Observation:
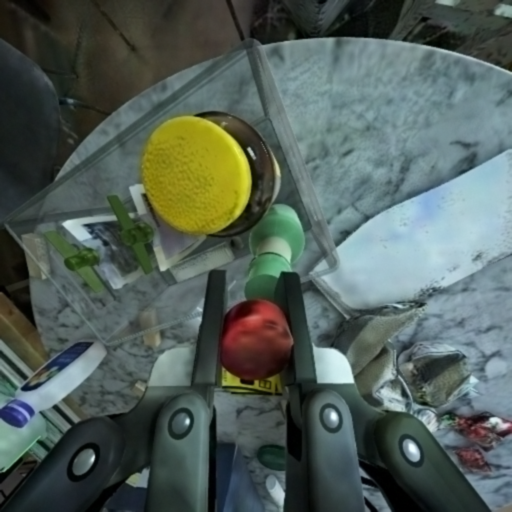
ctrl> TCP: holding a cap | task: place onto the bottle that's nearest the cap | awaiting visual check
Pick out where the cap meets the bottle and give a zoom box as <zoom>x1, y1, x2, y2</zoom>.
<zoom>200, 270, 330, 400</zoom>
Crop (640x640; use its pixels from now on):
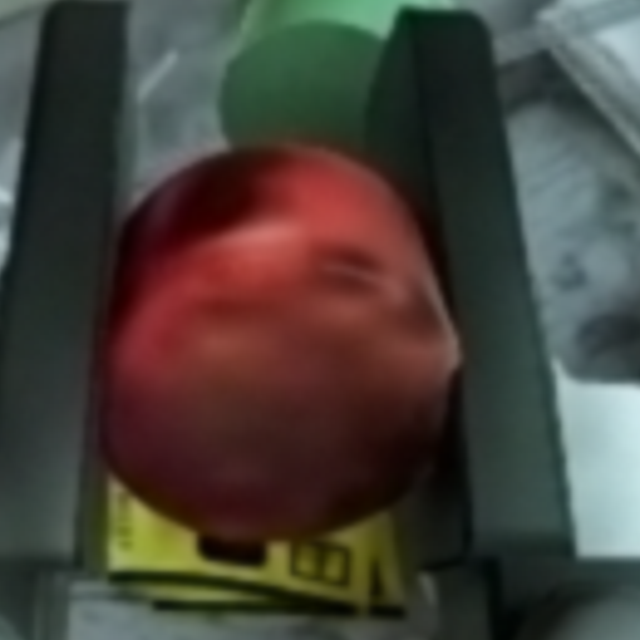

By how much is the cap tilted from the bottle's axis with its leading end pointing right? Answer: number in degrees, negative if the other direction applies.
-10

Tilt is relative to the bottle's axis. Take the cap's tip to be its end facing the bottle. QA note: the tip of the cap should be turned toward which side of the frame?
Right

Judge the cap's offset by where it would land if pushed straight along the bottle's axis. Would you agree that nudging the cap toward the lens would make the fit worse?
Yes

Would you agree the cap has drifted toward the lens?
Yes

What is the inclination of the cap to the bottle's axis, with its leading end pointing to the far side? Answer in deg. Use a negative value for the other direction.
2

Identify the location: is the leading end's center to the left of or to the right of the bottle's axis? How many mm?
Left, 2.1 mm

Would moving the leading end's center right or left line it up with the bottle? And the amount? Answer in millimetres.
Right, 2.1 mm
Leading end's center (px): [268, 277]
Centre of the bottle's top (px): [325, 118]
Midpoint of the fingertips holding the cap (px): [265, 60]
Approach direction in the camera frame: [0.14, -0.35, 0.92]
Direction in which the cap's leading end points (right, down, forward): [-0.04, -0.35, 0.94]

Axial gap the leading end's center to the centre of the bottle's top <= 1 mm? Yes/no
No
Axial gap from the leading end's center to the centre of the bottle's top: 24.9 mm
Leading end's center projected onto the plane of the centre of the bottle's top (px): [306, 104]
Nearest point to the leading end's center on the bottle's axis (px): [293, 295]
